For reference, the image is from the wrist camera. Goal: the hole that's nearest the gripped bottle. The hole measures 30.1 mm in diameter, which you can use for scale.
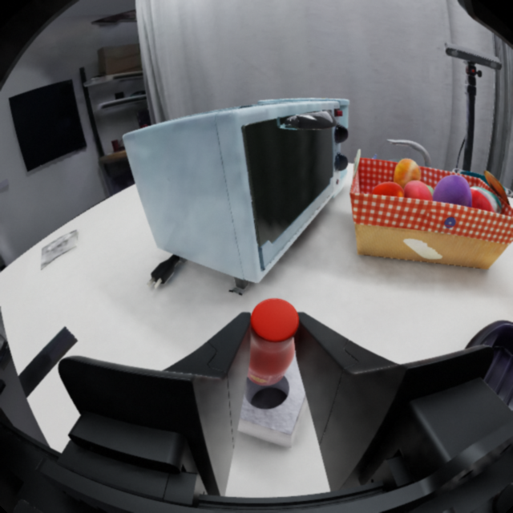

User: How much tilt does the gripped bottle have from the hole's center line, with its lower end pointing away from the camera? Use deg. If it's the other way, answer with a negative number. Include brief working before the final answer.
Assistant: Lower end at [265, 366]
50 mm back along its center line: [270, 344]
If it were straight, that would be at [256, 321]
The difference has a component of 22.7 px closer to the camera
At about 1.55 px/mm, that's 22.7 / 1.55 = 14.6 mm
Its rear end leans asin(14.6 / 50) = 17° that way, so its lower end points farther from the camera
Answer: 17

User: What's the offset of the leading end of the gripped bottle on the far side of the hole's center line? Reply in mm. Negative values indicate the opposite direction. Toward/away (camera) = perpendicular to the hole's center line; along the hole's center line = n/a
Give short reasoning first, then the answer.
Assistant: Lower end at [265, 366], hole at [266, 388]
Gap along the axis ≈ 4.6 mm
Pushed straight in, it lands at [265, 369]
Its miss has a component of 18.5 px farther from the camera
Scale that way ≈ 1.28 px/mm
Offset = 18.5 / 1.28 = 14.5 mm
Answer: 14.5

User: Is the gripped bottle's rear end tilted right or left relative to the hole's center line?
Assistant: right
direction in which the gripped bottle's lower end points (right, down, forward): [-0.01, 0.62, 0.78]
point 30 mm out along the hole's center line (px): [261, 368]
